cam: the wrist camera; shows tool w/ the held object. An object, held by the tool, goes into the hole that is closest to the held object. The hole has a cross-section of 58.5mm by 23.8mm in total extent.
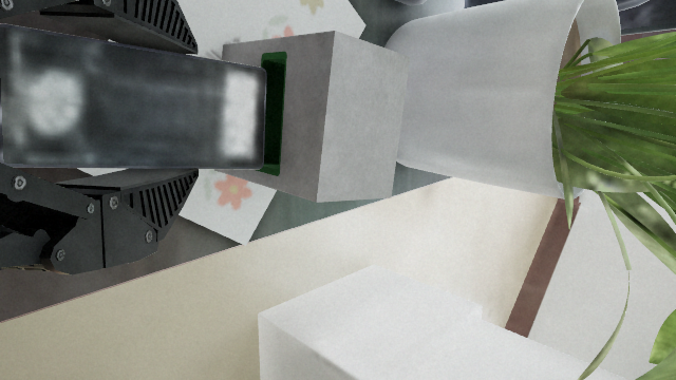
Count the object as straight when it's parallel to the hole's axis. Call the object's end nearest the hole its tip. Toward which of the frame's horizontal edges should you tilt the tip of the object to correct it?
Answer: Toward the bottom edge
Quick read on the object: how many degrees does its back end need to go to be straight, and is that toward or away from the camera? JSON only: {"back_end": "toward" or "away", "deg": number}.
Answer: {"back_end": "toward", "deg": 8}
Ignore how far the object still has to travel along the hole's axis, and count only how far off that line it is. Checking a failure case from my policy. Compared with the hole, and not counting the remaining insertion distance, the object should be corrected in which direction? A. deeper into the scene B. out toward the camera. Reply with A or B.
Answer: B
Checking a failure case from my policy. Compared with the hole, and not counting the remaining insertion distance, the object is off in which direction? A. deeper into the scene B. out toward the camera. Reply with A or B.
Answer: A
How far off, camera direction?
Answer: 3.5 mm too far from the camera.
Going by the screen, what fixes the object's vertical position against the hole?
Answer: Bring it higher
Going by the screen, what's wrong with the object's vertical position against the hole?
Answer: It's low
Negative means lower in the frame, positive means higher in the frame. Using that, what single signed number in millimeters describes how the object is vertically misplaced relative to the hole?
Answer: -3.6 mm
